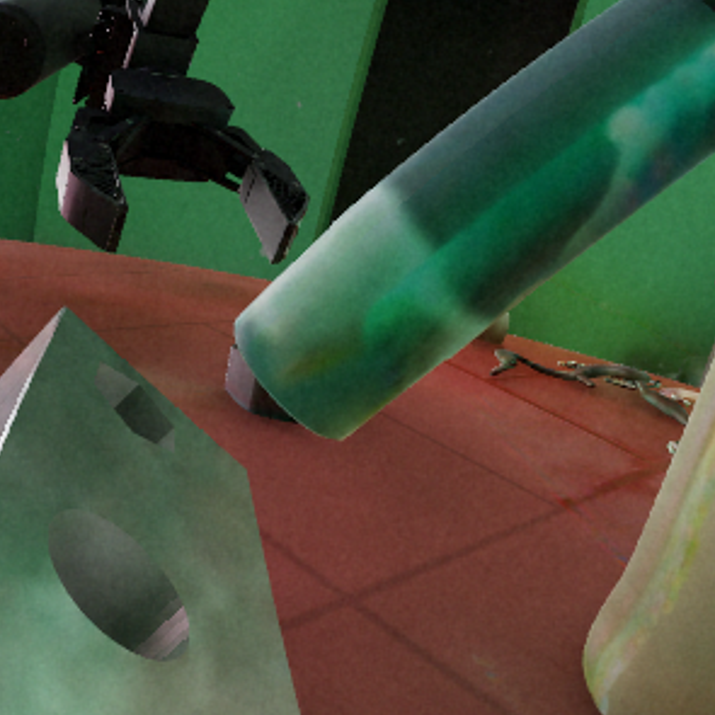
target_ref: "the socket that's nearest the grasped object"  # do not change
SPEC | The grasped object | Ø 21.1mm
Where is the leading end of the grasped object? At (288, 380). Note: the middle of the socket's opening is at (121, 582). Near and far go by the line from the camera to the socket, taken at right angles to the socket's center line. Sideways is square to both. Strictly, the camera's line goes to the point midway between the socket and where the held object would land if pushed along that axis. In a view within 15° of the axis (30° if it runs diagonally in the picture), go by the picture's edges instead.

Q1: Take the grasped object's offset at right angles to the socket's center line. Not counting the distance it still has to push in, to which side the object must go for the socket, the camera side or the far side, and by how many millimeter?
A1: To the camera side, 12.4 mm.
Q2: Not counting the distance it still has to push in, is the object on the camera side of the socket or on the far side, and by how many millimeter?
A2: On the far side, 12.4 mm.
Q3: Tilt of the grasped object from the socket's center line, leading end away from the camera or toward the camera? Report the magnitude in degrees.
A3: away, 8°
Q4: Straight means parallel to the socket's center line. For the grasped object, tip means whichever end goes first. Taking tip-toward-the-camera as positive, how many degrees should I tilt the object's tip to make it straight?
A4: 8 degrees
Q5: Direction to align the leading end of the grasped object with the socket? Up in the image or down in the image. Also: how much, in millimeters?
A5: down, 4.1 mm
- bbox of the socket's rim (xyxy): [47, 509, 189, 660]
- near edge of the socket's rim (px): (88, 618)
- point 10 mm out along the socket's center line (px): (178, 528)
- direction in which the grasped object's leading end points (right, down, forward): [-0.76, 0.59, 0.28]
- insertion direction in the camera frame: [-0.77, 0.62, 0.15]
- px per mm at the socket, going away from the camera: 4.0
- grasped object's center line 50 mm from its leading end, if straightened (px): (601, 130)
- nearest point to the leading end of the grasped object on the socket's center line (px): (299, 419)
